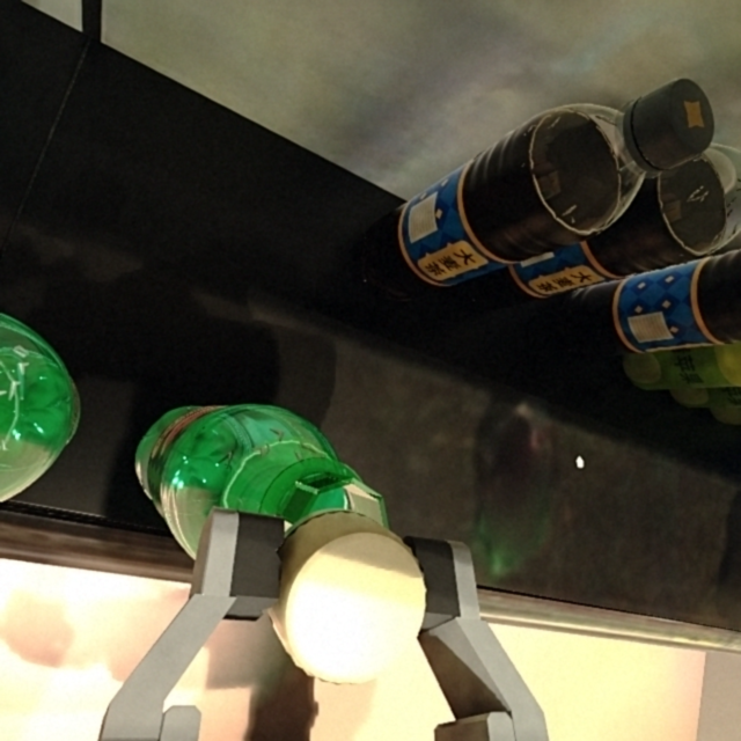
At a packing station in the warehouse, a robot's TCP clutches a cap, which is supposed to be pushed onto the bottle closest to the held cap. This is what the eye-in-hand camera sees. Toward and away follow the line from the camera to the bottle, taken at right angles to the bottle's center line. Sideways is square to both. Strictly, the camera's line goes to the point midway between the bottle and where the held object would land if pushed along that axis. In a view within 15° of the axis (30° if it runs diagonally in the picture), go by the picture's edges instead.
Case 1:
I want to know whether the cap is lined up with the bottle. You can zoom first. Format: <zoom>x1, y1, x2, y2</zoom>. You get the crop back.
<zoom>160, 441, 460, 741</zoom>
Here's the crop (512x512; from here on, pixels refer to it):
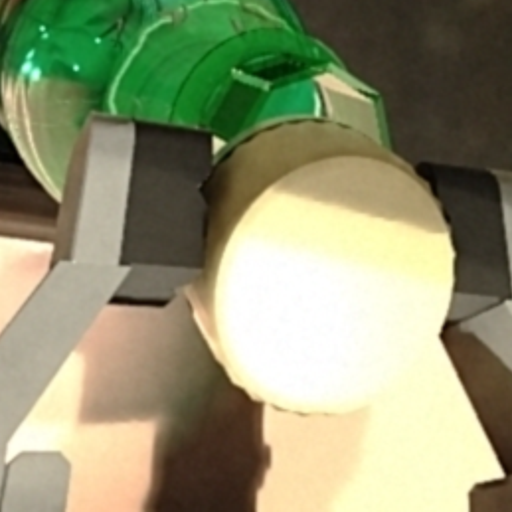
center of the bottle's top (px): (314, 153)
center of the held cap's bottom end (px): (293, 232)
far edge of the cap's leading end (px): (385, 284)
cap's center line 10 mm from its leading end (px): (316, 258)
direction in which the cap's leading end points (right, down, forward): [-0.34, 0.05, 0.94]
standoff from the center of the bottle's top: 7.4 mm
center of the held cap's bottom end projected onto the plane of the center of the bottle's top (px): (272, 218)
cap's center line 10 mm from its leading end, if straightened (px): (326, 255)

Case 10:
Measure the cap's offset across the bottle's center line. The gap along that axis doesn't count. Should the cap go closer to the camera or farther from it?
Farther

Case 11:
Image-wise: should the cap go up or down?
Up

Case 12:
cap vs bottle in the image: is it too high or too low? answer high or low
low

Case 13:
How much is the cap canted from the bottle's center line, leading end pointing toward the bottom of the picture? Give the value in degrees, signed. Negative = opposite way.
-5

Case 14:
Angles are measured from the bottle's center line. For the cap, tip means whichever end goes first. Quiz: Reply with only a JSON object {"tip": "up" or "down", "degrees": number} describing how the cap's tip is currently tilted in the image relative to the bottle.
{"tip": "up", "degrees": 5}

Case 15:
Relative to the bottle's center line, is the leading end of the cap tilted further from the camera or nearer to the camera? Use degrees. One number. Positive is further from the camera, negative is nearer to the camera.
+5

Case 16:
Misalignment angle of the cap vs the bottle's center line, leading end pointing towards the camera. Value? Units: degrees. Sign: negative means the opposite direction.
-5
